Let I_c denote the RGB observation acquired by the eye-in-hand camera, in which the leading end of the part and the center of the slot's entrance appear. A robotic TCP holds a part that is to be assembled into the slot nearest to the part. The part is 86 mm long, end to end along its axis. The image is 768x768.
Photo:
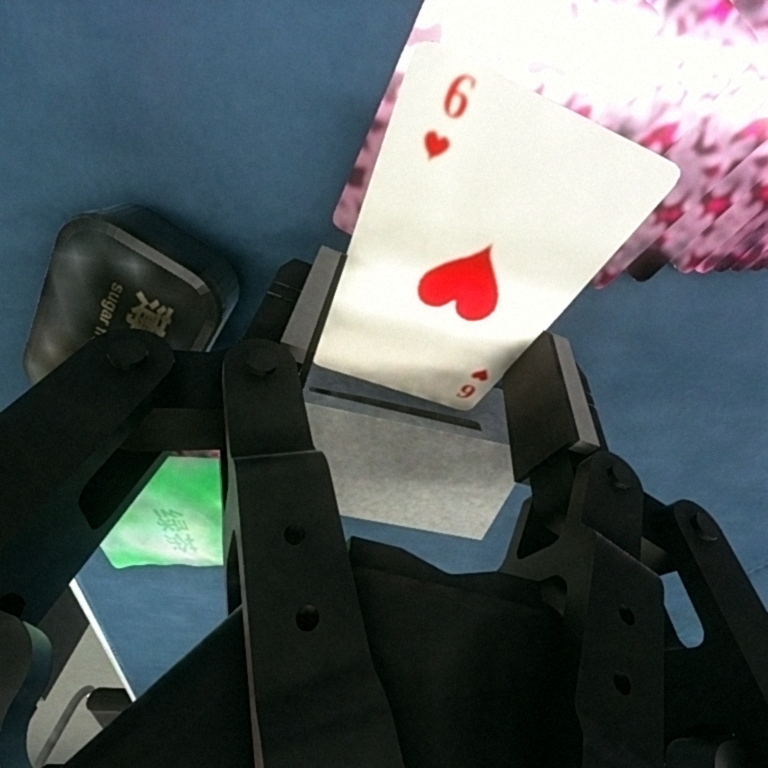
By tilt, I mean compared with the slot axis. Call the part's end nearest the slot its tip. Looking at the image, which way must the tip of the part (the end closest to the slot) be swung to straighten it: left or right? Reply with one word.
right
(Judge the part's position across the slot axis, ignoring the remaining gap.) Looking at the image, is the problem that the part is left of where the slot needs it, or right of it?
It's left of it.
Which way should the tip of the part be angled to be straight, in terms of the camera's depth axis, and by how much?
Toward the camera, 15°
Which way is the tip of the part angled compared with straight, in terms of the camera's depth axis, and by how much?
Away from the camera, 15°
